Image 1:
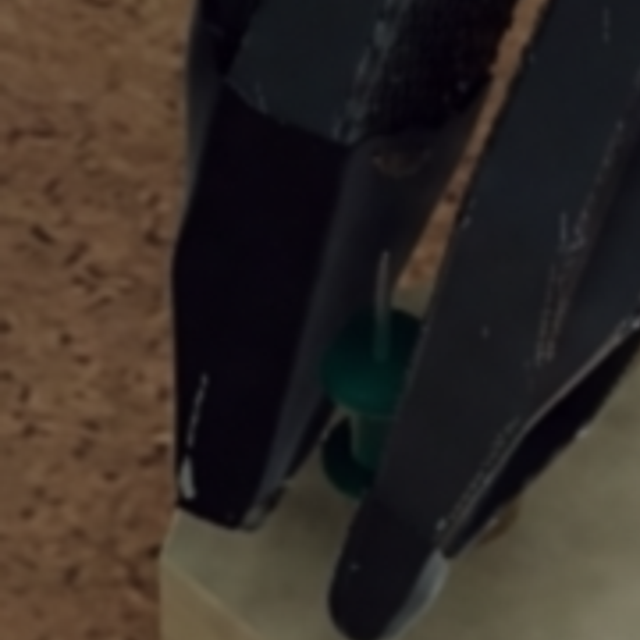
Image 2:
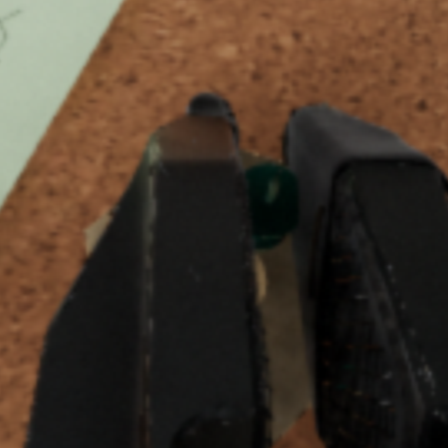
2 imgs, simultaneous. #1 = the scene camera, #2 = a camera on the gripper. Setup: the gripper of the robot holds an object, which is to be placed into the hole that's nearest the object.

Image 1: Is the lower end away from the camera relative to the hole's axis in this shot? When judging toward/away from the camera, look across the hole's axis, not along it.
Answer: no

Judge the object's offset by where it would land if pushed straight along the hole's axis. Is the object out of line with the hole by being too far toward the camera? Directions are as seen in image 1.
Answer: Yes

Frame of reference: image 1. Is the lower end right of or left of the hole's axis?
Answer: left

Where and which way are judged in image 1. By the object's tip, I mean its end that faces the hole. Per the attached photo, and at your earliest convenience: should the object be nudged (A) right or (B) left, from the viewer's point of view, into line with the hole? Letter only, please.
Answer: A

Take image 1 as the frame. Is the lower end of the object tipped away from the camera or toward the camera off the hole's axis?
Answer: away

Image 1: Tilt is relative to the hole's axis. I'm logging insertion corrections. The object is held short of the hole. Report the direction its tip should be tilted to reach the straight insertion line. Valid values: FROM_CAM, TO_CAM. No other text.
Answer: TO_CAM
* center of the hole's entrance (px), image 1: x=454, y=492
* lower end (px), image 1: x=375, y=466
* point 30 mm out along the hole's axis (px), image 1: x=459, y=217
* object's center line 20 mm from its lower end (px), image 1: x=384, y=289
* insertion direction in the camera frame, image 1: [-0.08, 0.55, 0.83]
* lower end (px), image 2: x=258, y=222
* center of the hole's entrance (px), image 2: x=230, y=279
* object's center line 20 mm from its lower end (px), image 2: x=276, y=181
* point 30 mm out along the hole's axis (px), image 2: x=259, y=240
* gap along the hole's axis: 8.2 mm
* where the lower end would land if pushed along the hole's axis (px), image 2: x=251, y=234
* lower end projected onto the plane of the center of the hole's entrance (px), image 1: x=374, y=539

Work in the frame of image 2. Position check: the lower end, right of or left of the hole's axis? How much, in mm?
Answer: right, 2.9 mm

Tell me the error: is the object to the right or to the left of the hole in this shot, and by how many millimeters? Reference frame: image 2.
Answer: To the right, 2.9 millimeters
